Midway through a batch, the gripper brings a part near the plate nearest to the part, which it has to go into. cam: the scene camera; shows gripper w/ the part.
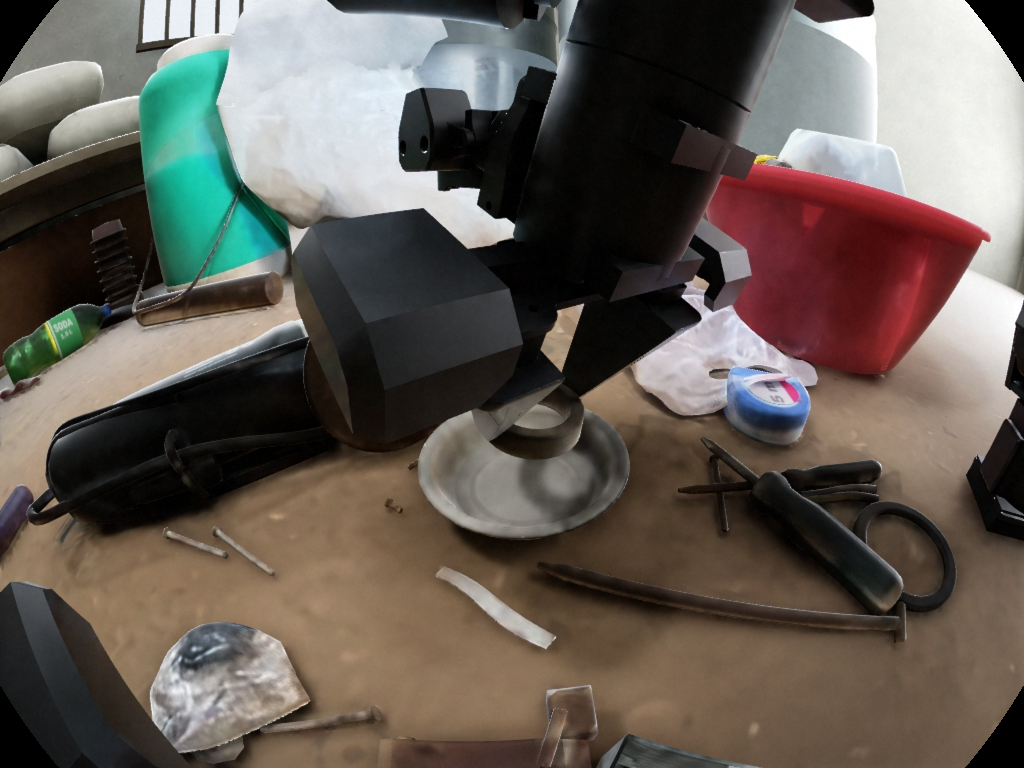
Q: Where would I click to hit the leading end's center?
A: x=530, y=425

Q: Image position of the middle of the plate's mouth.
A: x=523, y=453

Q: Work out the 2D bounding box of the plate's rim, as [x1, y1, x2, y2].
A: [425, 399, 621, 530]

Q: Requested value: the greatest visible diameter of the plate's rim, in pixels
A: 197

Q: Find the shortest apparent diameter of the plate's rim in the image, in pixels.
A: 129

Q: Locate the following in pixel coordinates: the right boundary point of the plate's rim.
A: x=620, y=448

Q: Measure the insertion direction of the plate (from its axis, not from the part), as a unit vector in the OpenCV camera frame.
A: [0.05, 0.86, 0.50]

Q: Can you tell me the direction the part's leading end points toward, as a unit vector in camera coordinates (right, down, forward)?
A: [-0.07, 0.83, 0.56]

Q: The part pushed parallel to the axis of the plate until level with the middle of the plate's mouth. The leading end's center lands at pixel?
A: x=531, y=442

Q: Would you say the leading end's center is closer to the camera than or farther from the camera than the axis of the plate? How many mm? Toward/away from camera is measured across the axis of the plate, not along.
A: 8.6 mm farther

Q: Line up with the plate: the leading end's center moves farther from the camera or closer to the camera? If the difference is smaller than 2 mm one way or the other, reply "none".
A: Closer

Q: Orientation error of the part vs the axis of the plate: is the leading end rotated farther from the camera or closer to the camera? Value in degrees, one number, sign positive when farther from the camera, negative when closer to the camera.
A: 4

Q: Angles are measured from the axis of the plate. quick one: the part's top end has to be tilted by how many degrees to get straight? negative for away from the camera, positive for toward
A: -4°

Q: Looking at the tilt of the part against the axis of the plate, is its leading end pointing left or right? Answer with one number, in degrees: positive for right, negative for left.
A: -6

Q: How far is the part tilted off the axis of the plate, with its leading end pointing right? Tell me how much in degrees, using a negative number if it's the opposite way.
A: -6
